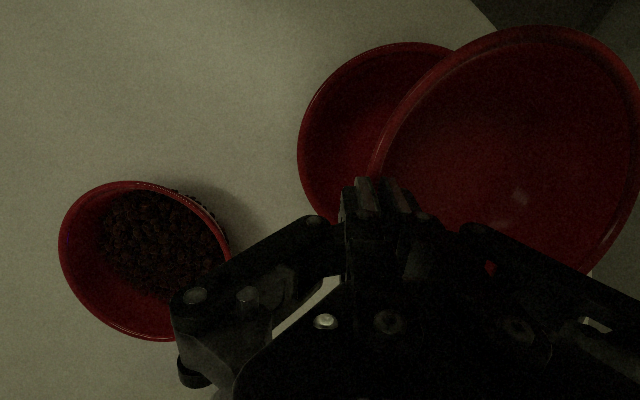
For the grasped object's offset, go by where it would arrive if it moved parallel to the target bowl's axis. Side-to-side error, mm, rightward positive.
29.3 mm
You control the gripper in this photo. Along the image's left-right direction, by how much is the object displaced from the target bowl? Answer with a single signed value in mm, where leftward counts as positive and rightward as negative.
-29.3 mm
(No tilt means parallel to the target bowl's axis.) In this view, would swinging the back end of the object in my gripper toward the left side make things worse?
No
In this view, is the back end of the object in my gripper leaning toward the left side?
No
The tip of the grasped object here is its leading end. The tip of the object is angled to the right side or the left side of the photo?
It is angled to the left side.
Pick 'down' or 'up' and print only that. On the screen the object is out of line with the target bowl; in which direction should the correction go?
up
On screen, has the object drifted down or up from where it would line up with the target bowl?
Down
